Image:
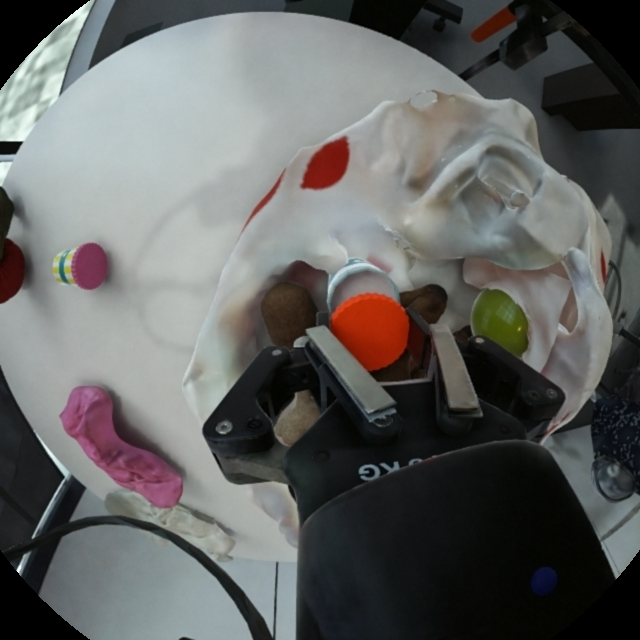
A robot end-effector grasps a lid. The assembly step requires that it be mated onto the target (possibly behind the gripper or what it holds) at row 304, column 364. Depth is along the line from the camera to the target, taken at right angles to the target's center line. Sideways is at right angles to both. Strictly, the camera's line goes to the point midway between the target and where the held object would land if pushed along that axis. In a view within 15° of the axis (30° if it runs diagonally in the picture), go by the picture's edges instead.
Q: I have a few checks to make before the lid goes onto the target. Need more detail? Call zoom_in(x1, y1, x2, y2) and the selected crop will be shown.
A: zoom_in(250, 240, 410, 400)
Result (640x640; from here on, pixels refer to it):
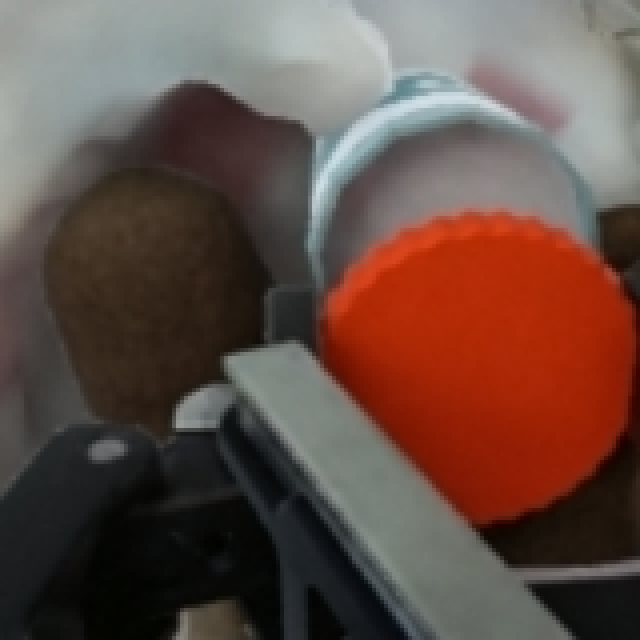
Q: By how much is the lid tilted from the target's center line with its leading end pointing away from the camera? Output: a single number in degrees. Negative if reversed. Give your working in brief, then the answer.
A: Leading end at [473, 364]
10 mm back along its center line: [484, 396]
If it were straight, that would be at [485, 395]
The difference has a component of 0.3 px away from the camera
At about 5.77 px/mm, that's 0.3 / 5.77 = 0.1 mm
Its back end leans asin(0.1 / 10) = 1° that way, so its leading end points toward the camera
Answer: -1
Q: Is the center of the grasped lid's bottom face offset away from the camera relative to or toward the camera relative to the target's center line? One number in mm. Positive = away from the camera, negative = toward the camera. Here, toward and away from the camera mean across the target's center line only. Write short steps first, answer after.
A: Leading end at [473, 364], target at [459, 257]
Gap along the axis ≈ 4.2 mm
Pushed straight on, it lands at [468, 352]
Its miss has a component of 90.2 px away from the camera
Scale that way ≈ 5.74 px/mm
Offset = 90.2 / 5.74 = 15.7 mm
Answer: +15.7
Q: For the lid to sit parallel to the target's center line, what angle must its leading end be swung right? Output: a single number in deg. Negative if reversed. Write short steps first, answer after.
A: Leading end at [473, 364]
10 mm back along its center line: [484, 396]
If it were straight, that would be at [485, 395]
The difference has a component of 1.1 px left
At about 6.75 px/mm, that's 1.1 / 6.75 = 0.2 mm
Its back end leans asin(0.2 / 10) = 1° that way, so its leading end points right
Answer: -1
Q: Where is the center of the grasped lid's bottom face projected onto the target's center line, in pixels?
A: [464, 267]
